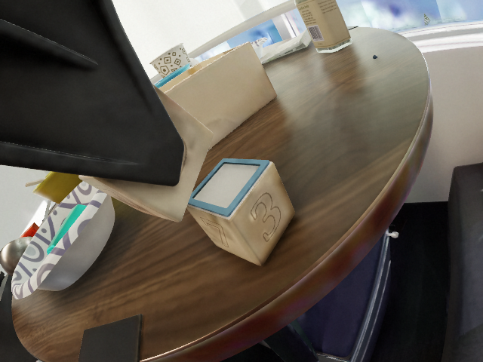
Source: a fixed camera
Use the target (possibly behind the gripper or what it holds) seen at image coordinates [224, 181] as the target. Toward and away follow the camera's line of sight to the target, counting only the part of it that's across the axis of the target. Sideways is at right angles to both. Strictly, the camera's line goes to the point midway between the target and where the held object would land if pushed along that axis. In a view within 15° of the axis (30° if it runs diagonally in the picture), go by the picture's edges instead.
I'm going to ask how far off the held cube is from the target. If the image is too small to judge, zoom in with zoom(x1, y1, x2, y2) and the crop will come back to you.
zoom(110, 80, 340, 310)
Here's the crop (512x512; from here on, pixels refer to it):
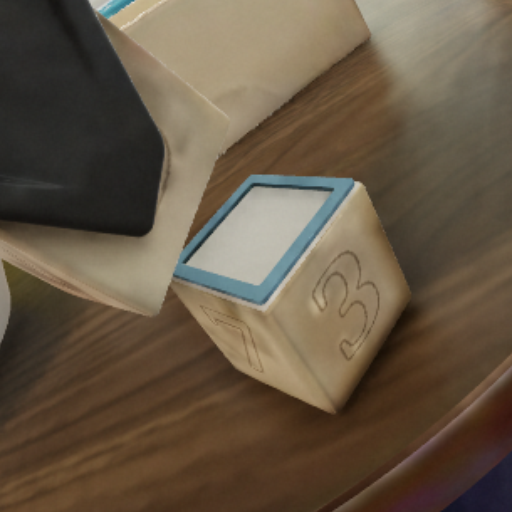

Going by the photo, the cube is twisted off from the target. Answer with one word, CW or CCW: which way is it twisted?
CCW

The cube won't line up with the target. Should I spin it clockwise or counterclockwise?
Spin it 5.4° clockwise.

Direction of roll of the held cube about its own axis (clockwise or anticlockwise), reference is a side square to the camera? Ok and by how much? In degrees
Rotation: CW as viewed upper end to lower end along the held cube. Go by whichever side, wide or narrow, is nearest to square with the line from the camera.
14.9° anticlockwise

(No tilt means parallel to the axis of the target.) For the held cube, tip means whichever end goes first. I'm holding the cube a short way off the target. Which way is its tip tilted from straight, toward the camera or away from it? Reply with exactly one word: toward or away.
away

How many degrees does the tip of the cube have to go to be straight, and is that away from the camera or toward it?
8.2°, toward the camera

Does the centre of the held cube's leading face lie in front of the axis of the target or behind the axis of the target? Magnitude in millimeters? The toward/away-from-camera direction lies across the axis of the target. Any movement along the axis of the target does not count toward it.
2.5 mm in front

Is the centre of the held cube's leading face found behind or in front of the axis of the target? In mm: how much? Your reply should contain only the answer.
2.5 mm in front

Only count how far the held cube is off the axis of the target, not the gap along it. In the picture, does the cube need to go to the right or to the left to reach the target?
It needs to go to the right.

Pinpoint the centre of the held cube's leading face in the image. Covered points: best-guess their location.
(144, 215)

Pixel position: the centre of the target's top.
(254, 226)

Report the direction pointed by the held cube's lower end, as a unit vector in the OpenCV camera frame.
[0.65, 0.42, 0.64]

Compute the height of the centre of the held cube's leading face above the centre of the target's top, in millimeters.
14.7

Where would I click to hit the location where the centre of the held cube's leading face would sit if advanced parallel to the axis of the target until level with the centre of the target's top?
(196, 279)
